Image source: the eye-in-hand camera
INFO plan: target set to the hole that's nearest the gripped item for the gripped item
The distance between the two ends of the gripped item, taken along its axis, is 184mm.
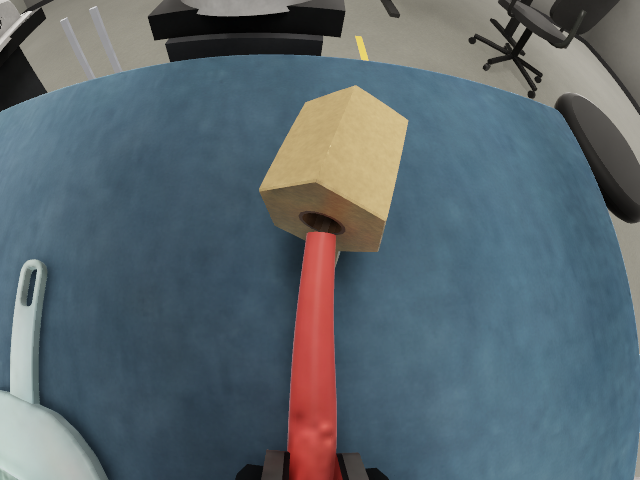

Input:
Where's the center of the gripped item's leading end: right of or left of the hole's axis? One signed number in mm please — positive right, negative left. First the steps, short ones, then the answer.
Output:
Leading end at [321, 234], hole at [321, 223]
Gap along the axis ≈ 3.2 mm
Pushed straight in, it lands at [324, 224]
Its miss has a component of 3.3 px right
Scale that way ≈ 3.62 px/mm
Offset = 3.3 / 3.62 = 0.9 mm
Answer: +0.9
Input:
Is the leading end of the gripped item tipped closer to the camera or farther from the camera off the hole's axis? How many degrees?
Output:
12° closer
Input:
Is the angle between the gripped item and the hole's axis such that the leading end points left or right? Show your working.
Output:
Leading end at [321, 234]
50 mm back along its center line: [307, 413]
If it were straight, that would be at [257, 415]
The difference has a component of 50.4 px right
At about 3.88 px/mm, that's 50.4 / 3.88 = 13.0 mm
Its back end leans asin(13.0 / 50) = 15° that way, so its leading end points left
Answer: Left
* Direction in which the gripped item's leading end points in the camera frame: [0.07, -0.98, 0.17]
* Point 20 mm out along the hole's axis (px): [297, 290]
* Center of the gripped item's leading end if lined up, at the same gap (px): [318, 233]
